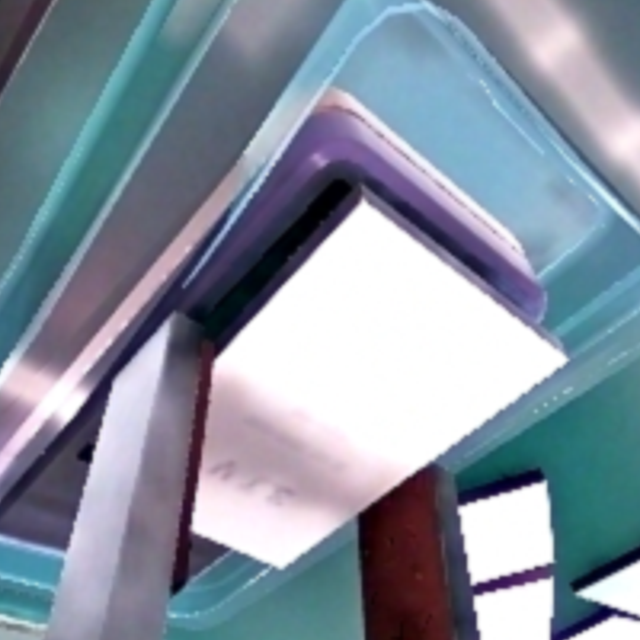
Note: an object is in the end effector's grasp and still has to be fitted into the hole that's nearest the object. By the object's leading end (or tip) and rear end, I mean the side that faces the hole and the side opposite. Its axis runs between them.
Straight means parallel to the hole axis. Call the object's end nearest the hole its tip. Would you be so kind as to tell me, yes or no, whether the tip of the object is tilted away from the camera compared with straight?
Yes
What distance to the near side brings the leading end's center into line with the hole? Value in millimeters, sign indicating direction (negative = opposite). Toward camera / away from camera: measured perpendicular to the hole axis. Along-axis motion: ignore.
-1.9
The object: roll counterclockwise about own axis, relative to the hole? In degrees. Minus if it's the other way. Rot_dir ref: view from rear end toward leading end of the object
1.7
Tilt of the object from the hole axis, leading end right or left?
Right
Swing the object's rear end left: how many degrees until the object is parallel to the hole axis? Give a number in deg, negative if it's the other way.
-4.6
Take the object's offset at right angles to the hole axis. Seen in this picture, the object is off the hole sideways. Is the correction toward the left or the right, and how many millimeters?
Toward the left, 3.2 mm
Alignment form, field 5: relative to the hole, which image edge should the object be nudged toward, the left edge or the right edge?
Left edge
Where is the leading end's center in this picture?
(310, 410)
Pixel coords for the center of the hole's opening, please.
(286, 391)
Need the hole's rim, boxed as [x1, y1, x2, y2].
[70, 171, 528, 521]
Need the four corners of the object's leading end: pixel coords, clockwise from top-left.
(359, 181), (560, 340), (280, 550), (96, 470)
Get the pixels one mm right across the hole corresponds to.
5.9
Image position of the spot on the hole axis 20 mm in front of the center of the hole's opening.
(305, 486)
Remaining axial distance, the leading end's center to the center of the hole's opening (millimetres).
6.8 mm
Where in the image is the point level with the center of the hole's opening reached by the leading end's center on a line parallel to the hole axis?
(303, 380)
